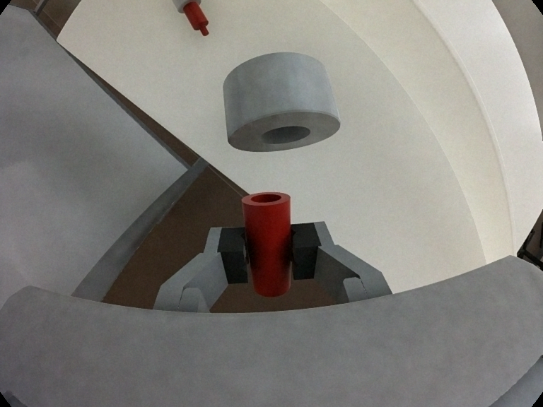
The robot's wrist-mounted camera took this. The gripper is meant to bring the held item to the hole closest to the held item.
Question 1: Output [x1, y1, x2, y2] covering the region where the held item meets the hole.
[80, 60, 330, 310]
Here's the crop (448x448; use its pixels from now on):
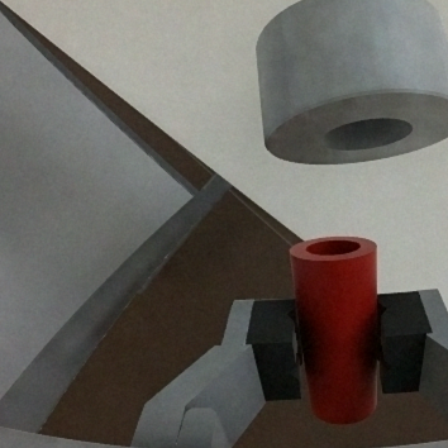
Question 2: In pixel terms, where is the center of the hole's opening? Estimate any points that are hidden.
[367, 135]
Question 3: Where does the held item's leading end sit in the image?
[333, 247]
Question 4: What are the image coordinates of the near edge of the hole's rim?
[367, 119]
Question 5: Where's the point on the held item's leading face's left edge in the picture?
[289, 249]
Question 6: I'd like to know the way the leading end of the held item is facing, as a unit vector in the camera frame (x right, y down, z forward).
[-0.05, -0.95, -0.29]
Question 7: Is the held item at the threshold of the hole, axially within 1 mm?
No
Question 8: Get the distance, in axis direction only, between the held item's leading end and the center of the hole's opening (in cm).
2.4 cm
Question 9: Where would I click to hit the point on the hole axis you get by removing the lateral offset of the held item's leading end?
[383, 240]
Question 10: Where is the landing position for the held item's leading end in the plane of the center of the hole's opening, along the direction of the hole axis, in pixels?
[318, 141]
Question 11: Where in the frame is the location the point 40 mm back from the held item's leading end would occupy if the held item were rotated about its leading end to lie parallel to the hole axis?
[358, 423]
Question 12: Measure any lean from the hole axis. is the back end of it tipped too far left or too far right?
left
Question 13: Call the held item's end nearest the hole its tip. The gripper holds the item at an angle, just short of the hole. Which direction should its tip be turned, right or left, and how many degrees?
Left, 5.5 degrees
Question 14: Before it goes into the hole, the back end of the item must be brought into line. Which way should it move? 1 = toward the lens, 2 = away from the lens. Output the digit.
1
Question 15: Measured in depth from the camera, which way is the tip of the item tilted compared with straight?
Toward the camera
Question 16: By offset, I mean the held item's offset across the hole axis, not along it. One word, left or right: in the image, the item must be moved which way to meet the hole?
right
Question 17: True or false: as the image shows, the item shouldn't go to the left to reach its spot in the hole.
True
